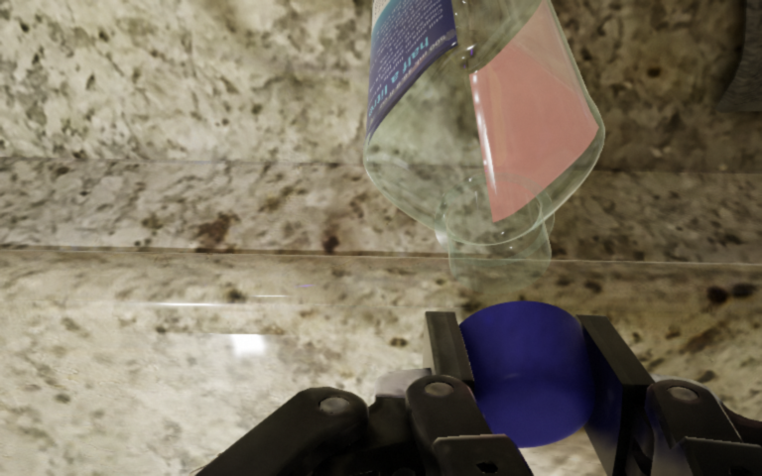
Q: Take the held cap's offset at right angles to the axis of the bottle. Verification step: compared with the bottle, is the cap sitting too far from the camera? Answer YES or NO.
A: YES
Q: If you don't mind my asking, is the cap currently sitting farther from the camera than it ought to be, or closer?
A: farther
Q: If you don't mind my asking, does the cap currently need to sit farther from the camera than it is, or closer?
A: closer
